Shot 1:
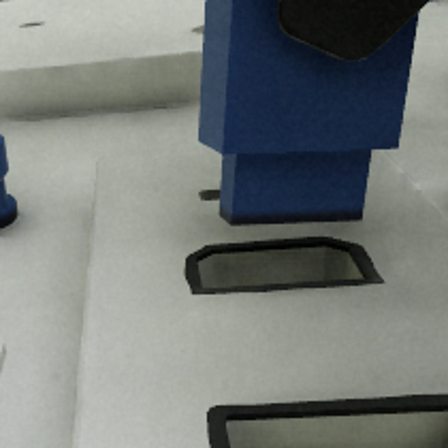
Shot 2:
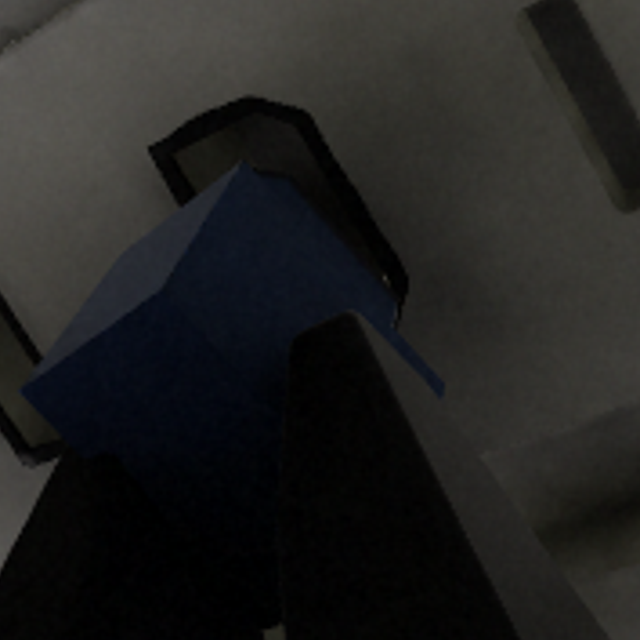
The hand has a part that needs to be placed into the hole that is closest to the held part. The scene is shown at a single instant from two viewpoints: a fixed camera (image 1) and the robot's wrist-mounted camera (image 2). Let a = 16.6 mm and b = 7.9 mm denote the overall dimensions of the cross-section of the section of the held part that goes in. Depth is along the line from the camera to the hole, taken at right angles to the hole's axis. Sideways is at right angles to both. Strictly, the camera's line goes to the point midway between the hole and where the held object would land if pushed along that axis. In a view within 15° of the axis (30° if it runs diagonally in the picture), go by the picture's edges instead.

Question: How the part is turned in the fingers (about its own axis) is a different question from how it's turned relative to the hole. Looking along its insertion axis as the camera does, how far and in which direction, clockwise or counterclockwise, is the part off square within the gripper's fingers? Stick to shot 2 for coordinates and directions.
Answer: It's 9° counterclockwise off square in the fingers.
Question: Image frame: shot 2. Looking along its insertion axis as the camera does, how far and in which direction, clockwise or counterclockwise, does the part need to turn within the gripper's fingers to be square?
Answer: It needs to turn 9° clockwise in the fingers.
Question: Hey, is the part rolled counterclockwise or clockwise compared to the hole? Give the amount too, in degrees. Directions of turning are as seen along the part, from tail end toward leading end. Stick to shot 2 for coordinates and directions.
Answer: 9 degrees counterclockwise
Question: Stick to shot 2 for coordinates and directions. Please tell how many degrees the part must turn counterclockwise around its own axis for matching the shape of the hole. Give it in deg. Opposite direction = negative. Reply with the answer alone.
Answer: -9
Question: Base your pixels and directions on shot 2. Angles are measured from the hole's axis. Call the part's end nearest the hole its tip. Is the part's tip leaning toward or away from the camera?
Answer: It's leaning away from the camera.
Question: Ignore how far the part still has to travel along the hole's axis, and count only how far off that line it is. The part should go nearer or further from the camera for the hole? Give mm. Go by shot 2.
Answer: Further, 2.4 mm.
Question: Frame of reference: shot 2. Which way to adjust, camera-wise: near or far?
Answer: Far.
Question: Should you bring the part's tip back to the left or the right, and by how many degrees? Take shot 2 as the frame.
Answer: The right, 7°
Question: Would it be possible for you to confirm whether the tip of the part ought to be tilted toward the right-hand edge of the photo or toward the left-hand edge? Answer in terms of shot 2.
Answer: It ought to be tilted toward the right-hand edge.
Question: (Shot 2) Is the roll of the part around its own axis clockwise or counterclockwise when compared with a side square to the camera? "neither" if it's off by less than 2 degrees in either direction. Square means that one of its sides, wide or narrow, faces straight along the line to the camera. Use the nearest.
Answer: clockwise
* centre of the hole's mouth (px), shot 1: [276, 263]
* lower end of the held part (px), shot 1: [286, 216]
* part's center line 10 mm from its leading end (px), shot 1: [294, 134]
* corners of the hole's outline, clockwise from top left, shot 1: [194, 250], [344, 239], [368, 278], [201, 289]
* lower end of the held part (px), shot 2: [306, 263]
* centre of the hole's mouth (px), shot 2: [285, 233]
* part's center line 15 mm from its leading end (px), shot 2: [262, 368]
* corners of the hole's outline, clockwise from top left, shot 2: [167, 156], [280, 98], [407, 310], [290, 354]
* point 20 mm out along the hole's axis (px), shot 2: [176, 361]
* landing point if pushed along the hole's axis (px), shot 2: [327, 235]
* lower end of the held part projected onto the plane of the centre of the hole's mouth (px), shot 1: [284, 252]
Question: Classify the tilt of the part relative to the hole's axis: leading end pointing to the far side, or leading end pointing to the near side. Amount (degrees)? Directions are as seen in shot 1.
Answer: 9 degrees to the near side
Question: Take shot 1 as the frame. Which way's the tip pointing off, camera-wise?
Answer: Toward the camera.
